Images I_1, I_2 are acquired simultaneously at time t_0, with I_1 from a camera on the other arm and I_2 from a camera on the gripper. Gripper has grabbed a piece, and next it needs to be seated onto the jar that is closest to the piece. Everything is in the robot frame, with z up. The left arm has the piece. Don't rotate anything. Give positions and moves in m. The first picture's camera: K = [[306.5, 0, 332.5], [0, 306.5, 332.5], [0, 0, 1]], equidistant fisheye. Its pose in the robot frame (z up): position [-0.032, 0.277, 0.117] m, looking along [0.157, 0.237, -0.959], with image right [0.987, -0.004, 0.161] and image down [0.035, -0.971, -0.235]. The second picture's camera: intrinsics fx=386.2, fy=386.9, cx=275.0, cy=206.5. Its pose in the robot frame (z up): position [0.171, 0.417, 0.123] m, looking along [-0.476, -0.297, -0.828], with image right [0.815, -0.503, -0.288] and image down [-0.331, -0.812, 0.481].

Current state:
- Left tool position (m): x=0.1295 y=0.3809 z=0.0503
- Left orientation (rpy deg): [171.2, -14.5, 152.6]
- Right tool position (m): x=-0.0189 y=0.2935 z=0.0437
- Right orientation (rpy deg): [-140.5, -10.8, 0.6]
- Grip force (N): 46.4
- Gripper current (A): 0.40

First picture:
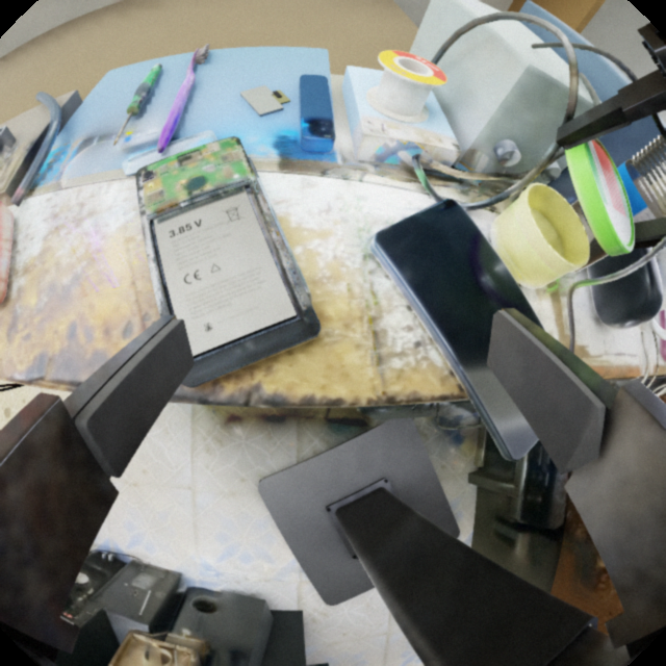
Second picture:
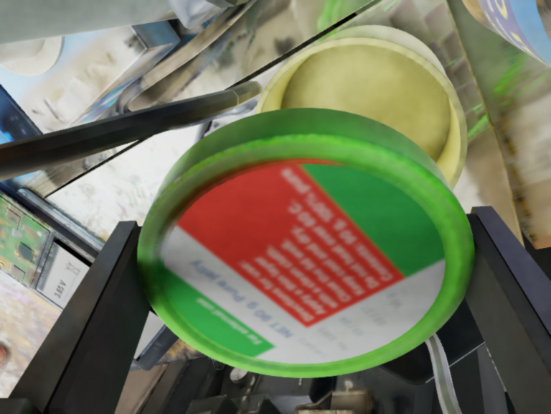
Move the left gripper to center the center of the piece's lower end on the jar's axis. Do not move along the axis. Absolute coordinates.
x=0.1399 y=0.3868 z=0.0503

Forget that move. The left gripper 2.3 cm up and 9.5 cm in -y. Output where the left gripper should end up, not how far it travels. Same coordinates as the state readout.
x=0.1295 y=0.2859 z=0.0733
